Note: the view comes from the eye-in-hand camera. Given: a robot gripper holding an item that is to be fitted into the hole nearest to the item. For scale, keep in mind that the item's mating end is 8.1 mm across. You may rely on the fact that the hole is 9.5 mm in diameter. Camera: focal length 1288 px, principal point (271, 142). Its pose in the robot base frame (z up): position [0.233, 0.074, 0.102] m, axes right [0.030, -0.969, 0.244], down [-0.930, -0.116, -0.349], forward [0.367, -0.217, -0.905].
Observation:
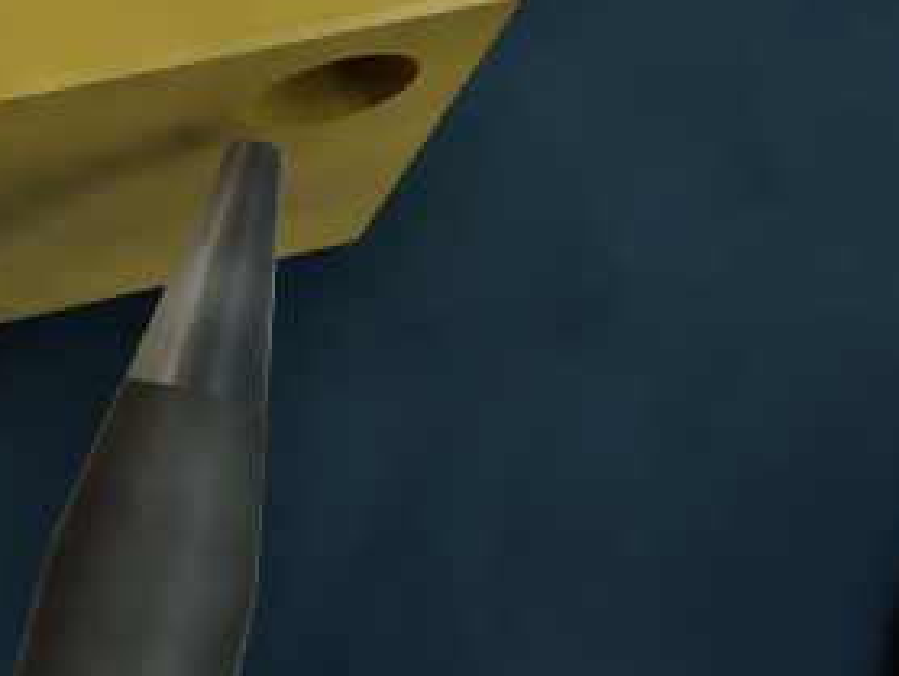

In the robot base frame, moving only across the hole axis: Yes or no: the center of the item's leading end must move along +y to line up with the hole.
no
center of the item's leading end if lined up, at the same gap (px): (342, 128)
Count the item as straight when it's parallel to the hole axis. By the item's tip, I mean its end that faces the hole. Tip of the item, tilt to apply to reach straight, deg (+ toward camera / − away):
5°
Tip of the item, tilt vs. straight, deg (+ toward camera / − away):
-5°
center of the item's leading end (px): (256, 149)
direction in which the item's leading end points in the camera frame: [0.22, -0.92, 0.32]
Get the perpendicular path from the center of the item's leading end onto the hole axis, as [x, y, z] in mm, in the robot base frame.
[1.3, -4.3, 1.0]
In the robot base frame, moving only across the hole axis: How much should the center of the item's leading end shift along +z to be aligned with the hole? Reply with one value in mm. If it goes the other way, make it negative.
1.0
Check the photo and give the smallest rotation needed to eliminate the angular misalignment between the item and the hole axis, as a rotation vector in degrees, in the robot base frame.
[-1, 5, 27]
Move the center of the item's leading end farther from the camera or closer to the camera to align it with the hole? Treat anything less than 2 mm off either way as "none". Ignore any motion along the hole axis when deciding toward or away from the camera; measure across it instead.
none
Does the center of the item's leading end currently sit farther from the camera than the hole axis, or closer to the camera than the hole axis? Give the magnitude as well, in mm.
0.6 mm closer
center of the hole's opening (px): (332, 93)
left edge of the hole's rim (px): (243, 118)
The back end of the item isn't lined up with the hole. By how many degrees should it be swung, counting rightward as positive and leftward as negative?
+27°
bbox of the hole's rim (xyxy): [243, 53, 420, 129]
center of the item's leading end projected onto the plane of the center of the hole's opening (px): (246, 113)
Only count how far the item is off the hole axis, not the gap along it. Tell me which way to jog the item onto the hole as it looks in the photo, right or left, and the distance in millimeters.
Right, 4.5 millimeters
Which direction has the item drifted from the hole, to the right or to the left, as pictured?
It has drifted to the left.
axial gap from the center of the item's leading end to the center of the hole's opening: 2.0 mm
